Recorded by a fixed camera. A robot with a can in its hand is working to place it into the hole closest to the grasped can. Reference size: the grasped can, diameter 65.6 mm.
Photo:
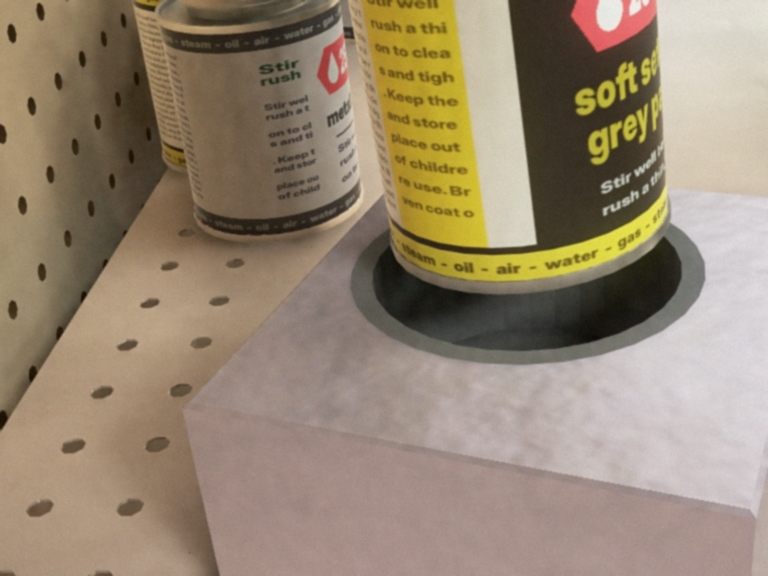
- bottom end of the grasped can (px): [528, 223]
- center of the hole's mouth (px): [524, 266]
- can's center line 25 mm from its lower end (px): [516, 124]
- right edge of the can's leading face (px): [671, 207]
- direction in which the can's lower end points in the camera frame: [0.17, 0.86, 0.48]
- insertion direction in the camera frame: [0.10, 0.86, 0.49]
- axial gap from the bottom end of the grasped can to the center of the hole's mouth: 8.3 mm
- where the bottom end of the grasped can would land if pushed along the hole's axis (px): [529, 253]
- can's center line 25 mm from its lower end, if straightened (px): [524, 123]
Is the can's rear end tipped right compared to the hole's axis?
no
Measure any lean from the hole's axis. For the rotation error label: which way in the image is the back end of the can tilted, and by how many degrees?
Left, 4°
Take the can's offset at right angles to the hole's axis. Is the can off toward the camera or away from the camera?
away from the camera
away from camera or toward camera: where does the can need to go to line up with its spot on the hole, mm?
toward camera, 6.3 mm
